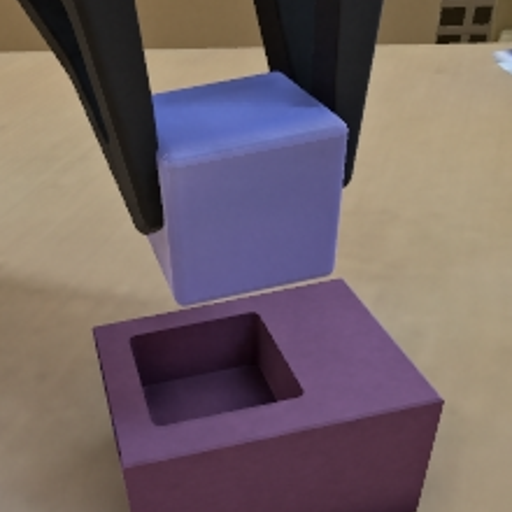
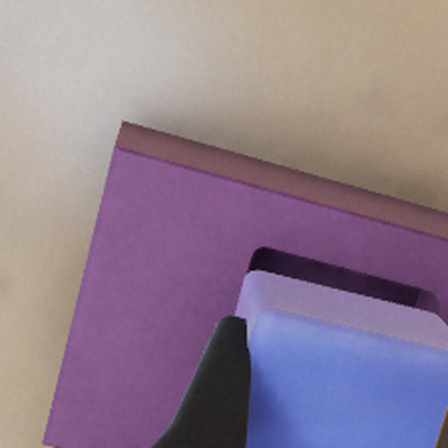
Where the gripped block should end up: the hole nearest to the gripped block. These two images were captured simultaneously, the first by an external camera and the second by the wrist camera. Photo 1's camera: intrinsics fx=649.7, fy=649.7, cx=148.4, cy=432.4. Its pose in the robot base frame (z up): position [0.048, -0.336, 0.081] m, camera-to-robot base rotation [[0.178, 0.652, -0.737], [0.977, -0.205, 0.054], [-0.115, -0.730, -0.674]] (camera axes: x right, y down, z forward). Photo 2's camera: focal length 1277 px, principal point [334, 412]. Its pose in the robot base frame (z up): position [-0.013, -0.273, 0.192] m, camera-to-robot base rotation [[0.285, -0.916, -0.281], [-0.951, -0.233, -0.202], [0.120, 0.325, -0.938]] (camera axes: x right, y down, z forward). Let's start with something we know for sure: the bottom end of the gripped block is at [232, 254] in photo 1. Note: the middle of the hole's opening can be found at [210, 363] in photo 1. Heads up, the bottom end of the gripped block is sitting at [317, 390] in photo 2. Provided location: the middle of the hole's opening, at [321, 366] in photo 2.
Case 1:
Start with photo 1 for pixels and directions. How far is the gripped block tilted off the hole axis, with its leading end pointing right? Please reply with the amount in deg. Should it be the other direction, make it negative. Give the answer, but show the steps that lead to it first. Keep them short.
Leading end at [232, 254]
20 mm back along its center line: [229, 146]
If it were straight, that would be at [228, 145]
The difference has a component of 0.6 px right
At about 6.03 px/mm, that's 0.6 / 6.03 = 0.1 mm
Its back end leans asin(0.1 / 20) = 0° that way
Answer: 0
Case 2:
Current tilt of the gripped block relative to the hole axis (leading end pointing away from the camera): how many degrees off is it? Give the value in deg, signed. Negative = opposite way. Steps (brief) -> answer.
Leading end at [232, 254]
20 mm back along its center line: [229, 146]
If it were straight, that would be at [228, 145]
The difference has a component of 1.0 px closer to the camera
At about 2.16 px/mm, that's 1.0 / 2.16 = 0.5 mm
Its back end leans asin(0.5 / 20) = 1° that way, so its leading end points farther from the camera
Answer: 1
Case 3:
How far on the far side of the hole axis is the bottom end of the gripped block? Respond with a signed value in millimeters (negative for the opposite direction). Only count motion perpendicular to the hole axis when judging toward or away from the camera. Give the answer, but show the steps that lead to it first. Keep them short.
Photo 1: leading end at [232, 254], hole at [210, 363]
Photo 2: leading end at [317, 390], hole at [321, 366]
Let g be the gap along the axis, d the offset away from photo 1's camera, and s the offset to the right in photo 1
s ≈ 5.6 mm
In photo 1 it looks 20.2 mm out along the axis: 0.8 g + 0.6 d - 0.01 s = 20.2
In photo 2 it looks -1.7 mm across the axis (right is positive): -0.76 d - 0.65 s = -1.7
Solving: g = 27.2 mm, d = -2.6 mm
Answer: -2.6
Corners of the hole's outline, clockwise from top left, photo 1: [127, 336], [257, 310], [306, 395], [153, 427]
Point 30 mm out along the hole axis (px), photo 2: [345, 428]
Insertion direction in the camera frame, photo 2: [-0.12, -0.33, 0.94]
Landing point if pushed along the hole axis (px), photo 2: [299, 338]
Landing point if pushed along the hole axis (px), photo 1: [236, 369]
